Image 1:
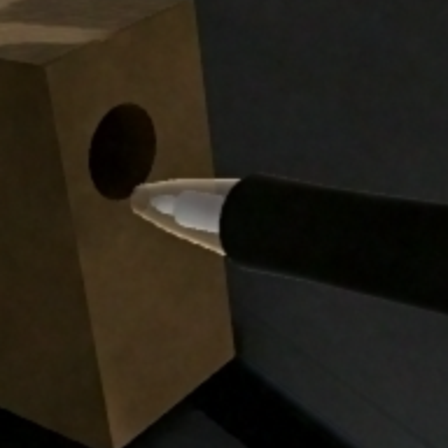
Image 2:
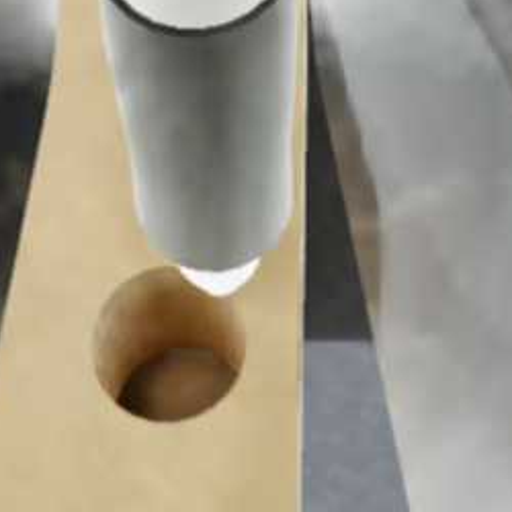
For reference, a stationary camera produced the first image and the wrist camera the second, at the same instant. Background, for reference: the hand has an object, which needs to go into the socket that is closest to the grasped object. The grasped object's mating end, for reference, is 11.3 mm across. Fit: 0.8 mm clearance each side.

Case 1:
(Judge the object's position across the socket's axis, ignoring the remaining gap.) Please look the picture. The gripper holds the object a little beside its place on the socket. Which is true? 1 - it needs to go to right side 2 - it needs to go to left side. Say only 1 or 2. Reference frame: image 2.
2
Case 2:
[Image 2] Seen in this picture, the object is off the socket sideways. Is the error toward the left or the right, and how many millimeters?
Toward the right, 5.0 mm
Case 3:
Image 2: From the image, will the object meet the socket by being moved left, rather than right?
Yes
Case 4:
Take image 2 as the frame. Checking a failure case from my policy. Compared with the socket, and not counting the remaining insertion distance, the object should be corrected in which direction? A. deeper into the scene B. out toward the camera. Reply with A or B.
B
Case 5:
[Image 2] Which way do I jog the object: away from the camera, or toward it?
toward
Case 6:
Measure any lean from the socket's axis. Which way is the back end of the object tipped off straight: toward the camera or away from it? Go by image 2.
The back end is tipped toward the camera.
